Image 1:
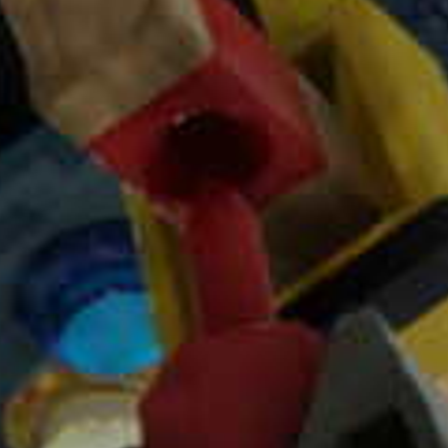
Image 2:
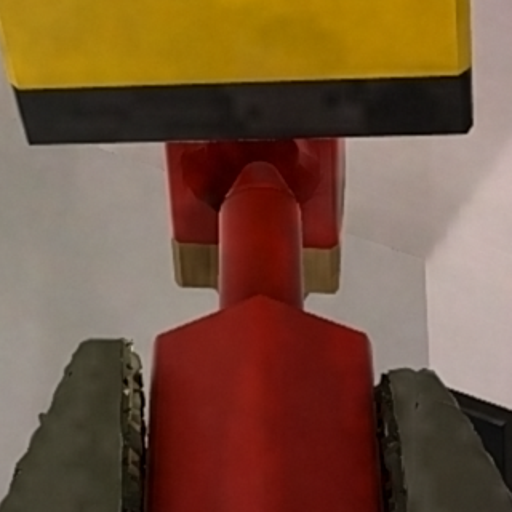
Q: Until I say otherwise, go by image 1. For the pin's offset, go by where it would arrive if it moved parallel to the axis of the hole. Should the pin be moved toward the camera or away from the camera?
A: toward the camera
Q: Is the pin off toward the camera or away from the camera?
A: away from the camera
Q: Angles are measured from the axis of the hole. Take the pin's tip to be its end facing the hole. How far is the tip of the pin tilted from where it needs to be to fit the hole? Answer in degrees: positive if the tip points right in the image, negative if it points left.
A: +5°
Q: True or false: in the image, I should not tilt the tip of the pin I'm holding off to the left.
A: False
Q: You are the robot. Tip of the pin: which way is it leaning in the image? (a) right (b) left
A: a
